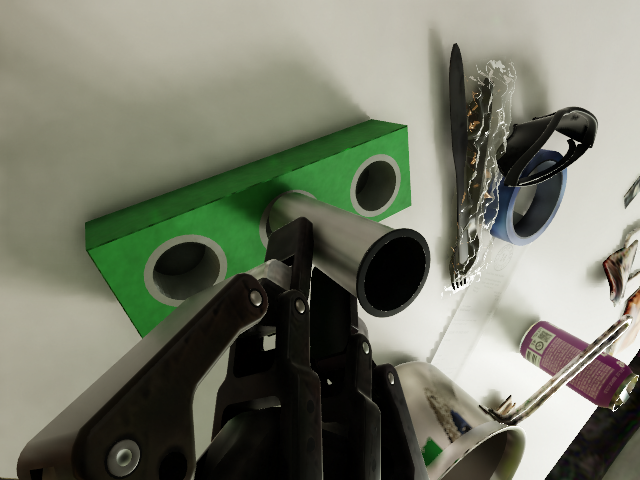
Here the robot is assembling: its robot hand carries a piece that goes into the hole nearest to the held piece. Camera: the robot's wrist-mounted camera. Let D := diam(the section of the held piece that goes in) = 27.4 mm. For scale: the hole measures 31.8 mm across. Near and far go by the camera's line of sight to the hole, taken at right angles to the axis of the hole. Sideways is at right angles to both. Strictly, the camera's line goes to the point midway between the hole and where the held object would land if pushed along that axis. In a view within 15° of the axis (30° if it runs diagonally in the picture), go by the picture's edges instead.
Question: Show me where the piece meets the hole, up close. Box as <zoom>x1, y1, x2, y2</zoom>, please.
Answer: <zoom>200, 130, 450, 380</zoom>
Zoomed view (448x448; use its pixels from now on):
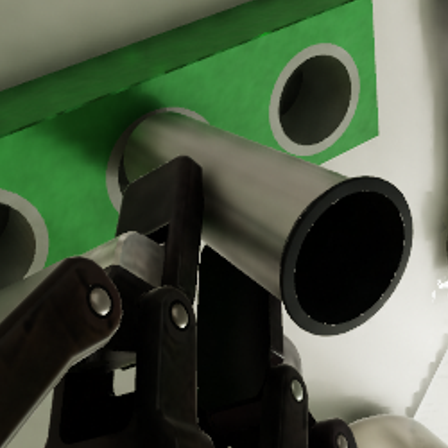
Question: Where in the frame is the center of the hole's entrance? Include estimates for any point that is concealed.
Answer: (165, 169)
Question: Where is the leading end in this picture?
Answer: (164, 155)
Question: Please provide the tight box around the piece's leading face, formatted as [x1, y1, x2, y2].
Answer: [123, 111, 204, 198]
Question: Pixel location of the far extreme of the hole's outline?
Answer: (198, 192)
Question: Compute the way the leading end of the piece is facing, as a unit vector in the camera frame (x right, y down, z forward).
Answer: [-0.50, -0.30, 0.81]
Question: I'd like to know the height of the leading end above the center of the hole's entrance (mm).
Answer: 5
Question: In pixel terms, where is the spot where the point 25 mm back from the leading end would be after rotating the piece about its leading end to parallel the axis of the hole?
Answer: (207, 185)
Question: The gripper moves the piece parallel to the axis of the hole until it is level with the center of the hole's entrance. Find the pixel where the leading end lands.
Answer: (157, 150)
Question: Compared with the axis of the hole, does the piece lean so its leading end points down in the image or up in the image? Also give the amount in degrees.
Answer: 3 degrees down
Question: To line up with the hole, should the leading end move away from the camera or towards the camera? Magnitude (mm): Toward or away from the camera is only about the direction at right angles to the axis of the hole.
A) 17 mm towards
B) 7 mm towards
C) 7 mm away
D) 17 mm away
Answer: C
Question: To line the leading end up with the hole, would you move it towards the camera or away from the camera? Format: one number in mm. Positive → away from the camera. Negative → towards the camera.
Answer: 7
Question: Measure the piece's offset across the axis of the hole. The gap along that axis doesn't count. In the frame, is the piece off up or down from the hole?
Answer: up
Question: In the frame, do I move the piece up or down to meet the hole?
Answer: down
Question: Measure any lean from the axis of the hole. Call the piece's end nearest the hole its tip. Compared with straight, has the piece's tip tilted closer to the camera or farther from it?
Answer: Farther from the camera.
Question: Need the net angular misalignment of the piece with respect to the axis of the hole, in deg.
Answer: 5
